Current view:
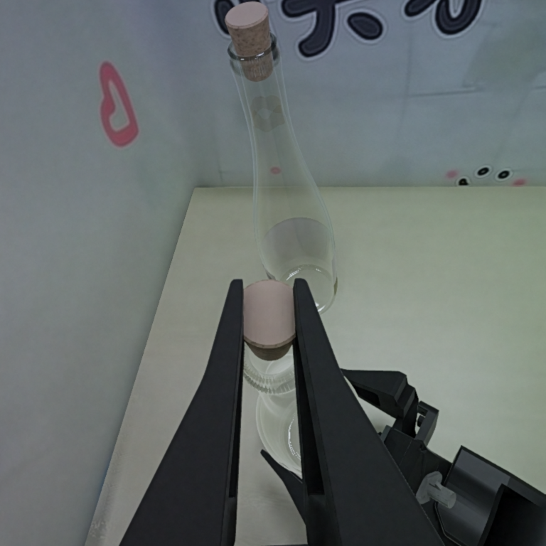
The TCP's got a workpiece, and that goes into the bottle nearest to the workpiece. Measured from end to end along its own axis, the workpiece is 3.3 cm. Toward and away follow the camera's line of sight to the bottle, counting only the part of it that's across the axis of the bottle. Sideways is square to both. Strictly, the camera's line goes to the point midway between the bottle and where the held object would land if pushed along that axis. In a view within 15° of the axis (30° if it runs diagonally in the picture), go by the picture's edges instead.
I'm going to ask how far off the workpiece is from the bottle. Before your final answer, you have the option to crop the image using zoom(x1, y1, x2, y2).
zoom(190, 280, 320, 410)
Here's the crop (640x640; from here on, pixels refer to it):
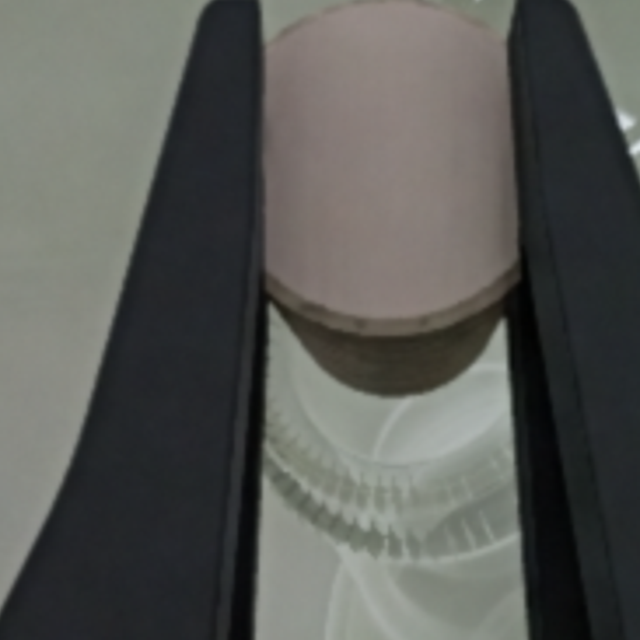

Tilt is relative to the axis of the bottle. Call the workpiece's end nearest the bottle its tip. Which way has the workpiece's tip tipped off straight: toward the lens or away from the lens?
Away from the lens, by 8°.
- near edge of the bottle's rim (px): [465, 447]
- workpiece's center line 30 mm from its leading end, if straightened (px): [315, 141]
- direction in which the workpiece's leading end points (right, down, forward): [0.01, 0.42, 0.91]
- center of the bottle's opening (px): [400, 326]
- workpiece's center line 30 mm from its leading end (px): [388, 172]
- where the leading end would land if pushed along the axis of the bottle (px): [400, 303]
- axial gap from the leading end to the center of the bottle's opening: 2.2 mm

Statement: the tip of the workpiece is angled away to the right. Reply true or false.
false

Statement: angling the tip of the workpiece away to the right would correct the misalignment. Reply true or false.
true

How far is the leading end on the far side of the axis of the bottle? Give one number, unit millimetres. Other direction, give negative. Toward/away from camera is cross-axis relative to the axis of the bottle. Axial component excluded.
1.7
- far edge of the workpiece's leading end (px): [348, 202]
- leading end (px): [395, 294]
